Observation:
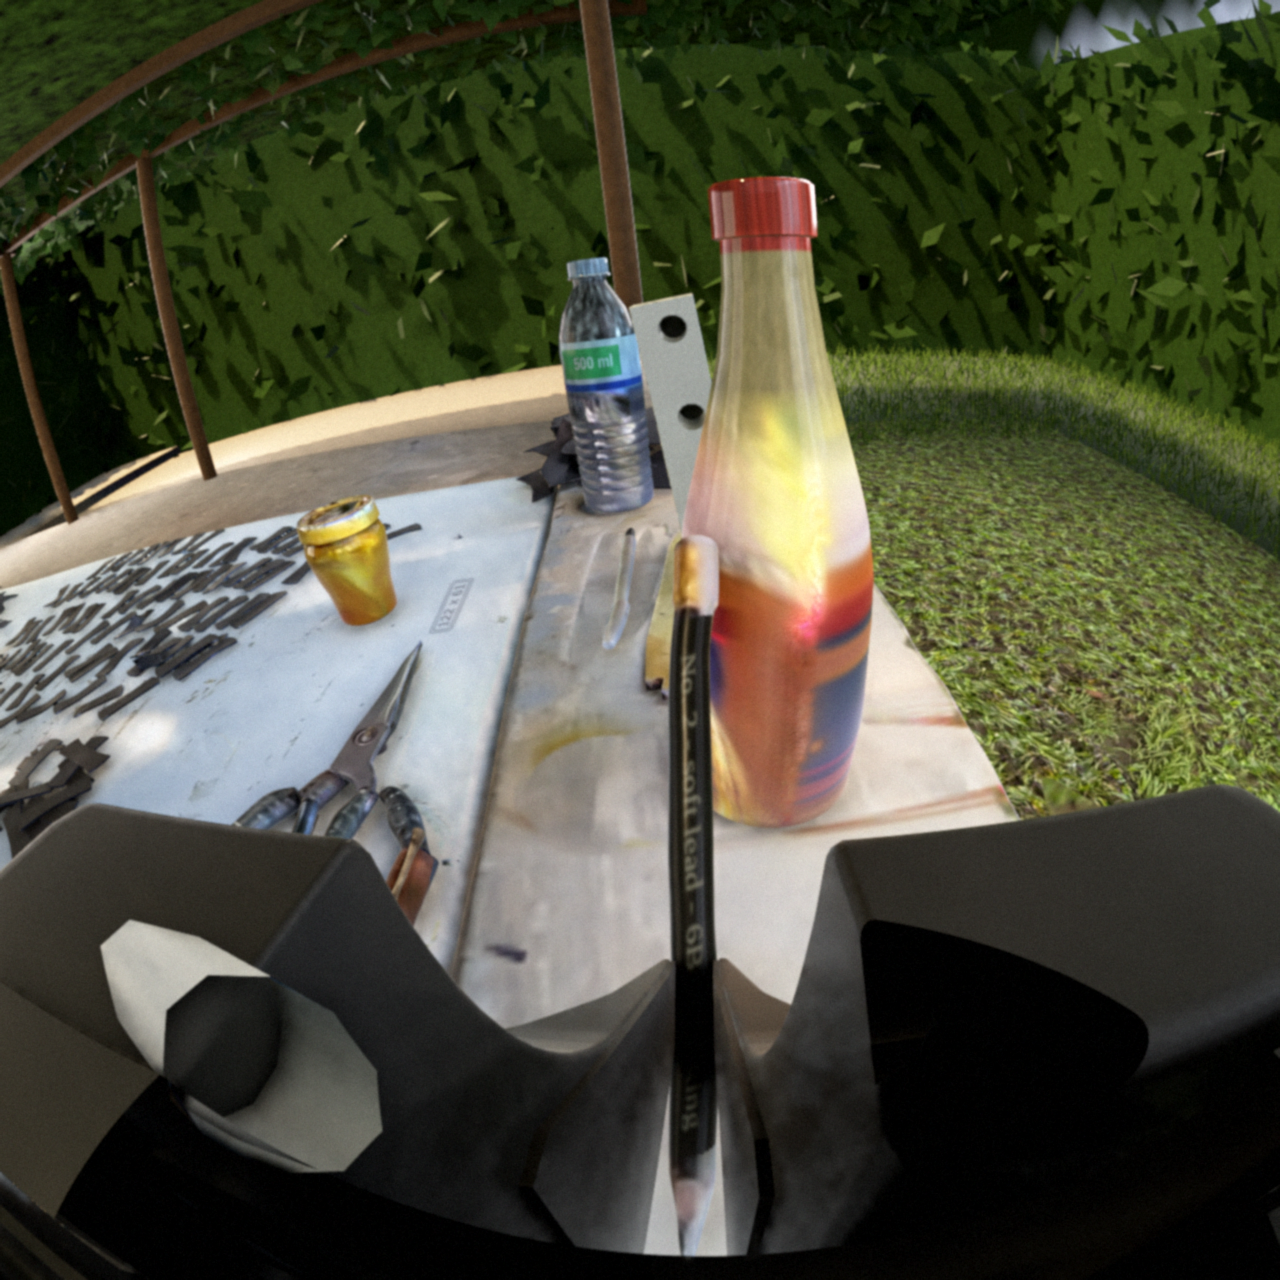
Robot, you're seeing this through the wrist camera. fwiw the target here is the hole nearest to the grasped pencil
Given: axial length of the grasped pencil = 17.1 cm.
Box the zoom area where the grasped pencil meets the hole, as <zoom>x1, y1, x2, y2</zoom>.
<zoom>500, 330, 890, 720</zoom>
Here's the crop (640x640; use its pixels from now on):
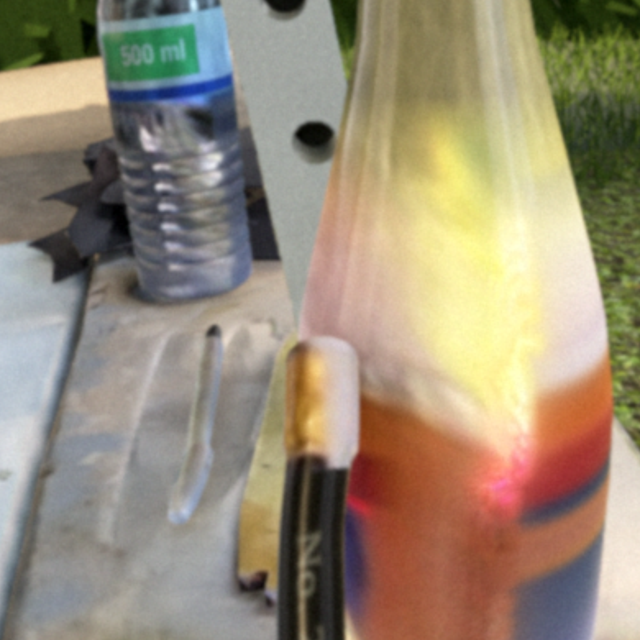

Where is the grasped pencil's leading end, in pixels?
x=321, y=355

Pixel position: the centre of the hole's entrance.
x=314, y=142

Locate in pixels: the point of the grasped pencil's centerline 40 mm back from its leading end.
x=326, y=576

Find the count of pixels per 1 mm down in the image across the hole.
3.2

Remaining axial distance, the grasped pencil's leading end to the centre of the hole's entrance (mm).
Unclear when looking along the axis: roughly 137 to 171 mm. A look from the side would settle it.

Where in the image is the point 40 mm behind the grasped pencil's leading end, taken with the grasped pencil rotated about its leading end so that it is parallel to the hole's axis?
x=324, y=482

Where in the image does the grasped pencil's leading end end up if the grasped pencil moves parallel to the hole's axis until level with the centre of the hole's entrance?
x=314, y=143

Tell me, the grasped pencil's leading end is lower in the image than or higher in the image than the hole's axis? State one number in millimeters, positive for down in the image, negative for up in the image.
0.3

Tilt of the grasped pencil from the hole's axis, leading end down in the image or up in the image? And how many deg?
Up, 27°
